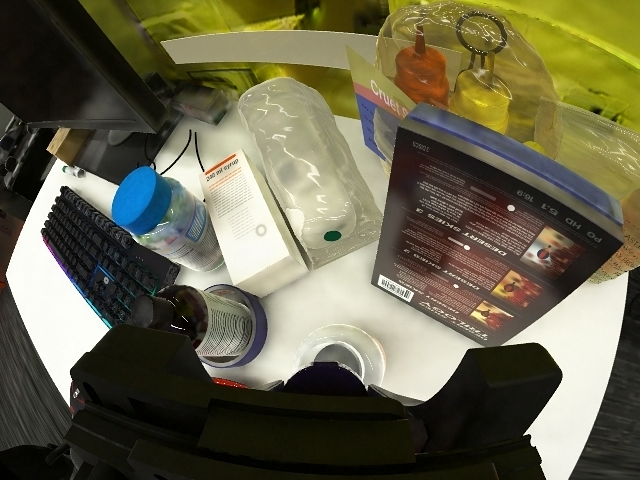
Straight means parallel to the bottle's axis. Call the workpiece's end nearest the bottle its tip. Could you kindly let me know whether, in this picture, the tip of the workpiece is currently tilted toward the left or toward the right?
The tip is tilted toward the left.
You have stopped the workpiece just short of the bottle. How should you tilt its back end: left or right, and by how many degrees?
Left, 12°
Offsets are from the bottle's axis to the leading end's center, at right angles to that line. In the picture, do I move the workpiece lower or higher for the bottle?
Move it higher in the picture.
